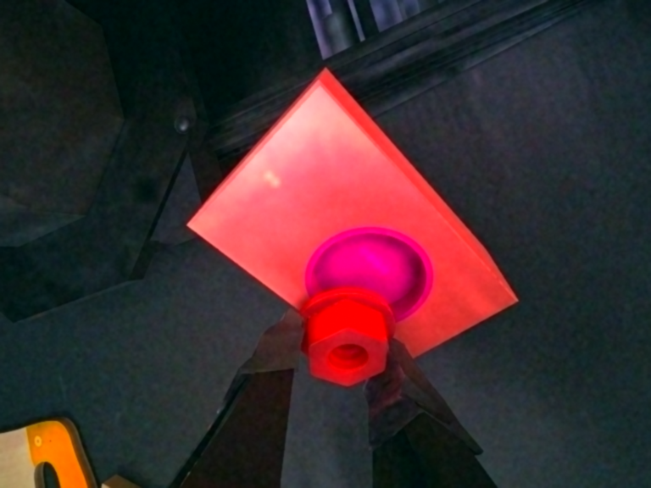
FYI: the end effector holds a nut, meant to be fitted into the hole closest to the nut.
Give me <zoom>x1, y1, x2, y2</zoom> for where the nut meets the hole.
<zoom>210, 170, 460, 420</zoom>
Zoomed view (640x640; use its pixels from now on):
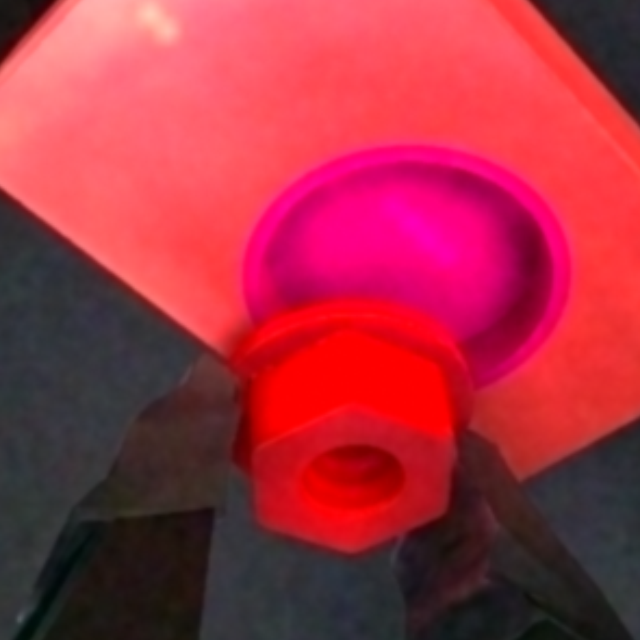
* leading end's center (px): (342, 400)
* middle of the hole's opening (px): (404, 287)
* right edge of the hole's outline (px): (552, 283)
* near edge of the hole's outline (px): (403, 161)
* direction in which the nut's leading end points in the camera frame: [-0.05, -0.52, 0.85]
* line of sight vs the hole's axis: 38°
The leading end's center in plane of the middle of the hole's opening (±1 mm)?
no
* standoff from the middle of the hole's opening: 6 mm
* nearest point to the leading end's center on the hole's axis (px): (406, 317)
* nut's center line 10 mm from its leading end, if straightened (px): (342, 459)
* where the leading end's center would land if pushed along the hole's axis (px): (342, 368)
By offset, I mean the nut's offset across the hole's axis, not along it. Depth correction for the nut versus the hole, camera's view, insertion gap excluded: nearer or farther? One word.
nearer
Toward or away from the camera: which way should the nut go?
Toward the camera
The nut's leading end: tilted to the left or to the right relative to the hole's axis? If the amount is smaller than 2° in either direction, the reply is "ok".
left
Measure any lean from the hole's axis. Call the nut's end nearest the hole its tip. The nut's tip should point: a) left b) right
b
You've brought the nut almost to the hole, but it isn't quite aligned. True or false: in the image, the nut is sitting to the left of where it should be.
True
